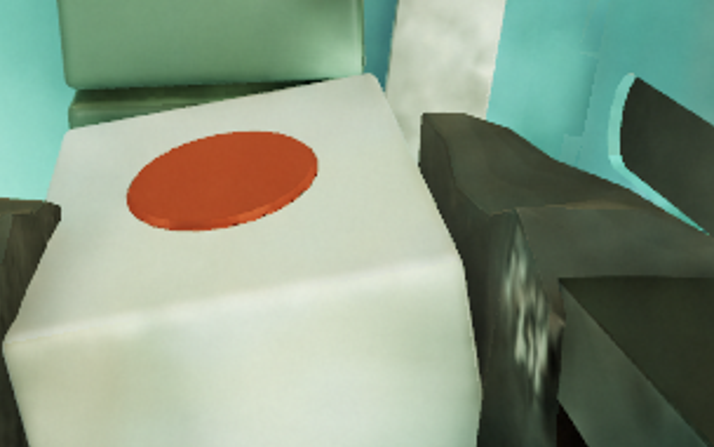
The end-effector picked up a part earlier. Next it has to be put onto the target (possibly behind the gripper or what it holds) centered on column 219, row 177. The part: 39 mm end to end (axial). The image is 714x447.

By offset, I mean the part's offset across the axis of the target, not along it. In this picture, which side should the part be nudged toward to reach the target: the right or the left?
It should be nudged toward the left.
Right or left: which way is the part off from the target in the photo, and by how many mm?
Right, 2 mm
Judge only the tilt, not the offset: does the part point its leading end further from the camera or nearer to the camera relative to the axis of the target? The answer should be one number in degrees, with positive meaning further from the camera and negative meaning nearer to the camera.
0.3
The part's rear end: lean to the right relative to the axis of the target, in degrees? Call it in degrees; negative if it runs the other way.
3.0
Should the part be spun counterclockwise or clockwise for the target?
Clockwise
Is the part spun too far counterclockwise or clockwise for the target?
Counterclockwise
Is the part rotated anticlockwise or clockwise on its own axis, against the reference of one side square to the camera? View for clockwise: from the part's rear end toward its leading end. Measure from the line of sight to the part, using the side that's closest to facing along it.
anticlockwise
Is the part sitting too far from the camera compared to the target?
No
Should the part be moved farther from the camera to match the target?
Yes
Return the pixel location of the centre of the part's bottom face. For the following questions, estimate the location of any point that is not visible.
(235, 180)
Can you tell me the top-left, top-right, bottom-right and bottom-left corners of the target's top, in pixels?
(63, 106), (367, 93), (371, 246), (78, 256)
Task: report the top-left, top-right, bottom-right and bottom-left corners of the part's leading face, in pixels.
(62, 127), (374, 68), (402, 232), (102, 287)
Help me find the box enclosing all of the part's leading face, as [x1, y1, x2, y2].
[62, 68, 402, 287]
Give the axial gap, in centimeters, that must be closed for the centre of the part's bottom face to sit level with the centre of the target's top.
0.7 cm
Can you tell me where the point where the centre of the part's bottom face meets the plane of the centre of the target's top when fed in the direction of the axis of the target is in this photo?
(235, 154)
